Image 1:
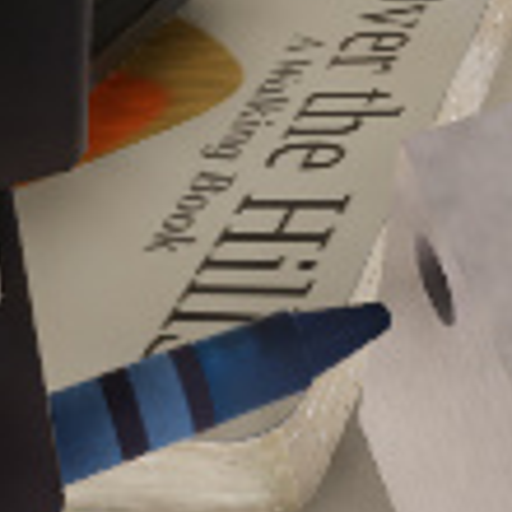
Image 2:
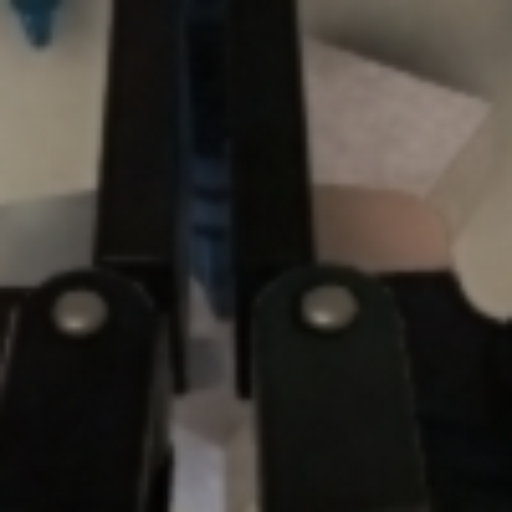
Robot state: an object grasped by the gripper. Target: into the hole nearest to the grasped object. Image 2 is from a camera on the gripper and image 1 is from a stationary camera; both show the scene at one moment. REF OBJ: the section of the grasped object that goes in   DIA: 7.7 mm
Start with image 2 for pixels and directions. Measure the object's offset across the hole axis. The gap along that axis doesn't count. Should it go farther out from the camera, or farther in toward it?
Farther in toward the camera, 4.3 mm.
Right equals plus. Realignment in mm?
-3.8 mm
